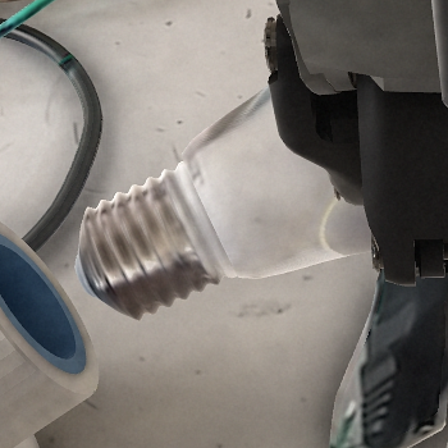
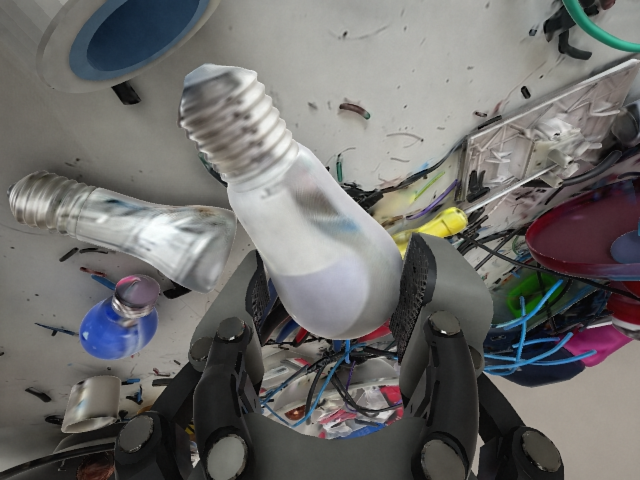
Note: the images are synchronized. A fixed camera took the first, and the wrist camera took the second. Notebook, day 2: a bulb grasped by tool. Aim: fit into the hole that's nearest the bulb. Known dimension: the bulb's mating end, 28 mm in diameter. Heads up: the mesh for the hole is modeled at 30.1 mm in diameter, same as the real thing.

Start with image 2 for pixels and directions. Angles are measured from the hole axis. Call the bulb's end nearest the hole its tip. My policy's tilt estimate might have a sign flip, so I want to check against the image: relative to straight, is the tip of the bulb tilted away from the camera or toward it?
The tip is tilted toward the camera.
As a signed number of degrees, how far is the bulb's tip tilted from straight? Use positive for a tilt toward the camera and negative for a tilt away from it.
+12°
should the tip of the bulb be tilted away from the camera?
yes
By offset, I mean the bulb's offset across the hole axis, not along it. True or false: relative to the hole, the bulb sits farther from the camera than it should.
True
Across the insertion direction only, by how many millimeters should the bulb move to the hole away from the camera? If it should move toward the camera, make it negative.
-6.5 mm
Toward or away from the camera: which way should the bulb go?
Toward the camera
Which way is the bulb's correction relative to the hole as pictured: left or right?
Left
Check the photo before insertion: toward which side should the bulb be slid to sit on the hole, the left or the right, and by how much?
The left, 3.7 mm
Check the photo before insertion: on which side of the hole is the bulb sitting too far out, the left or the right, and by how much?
The right, 3.7 mm
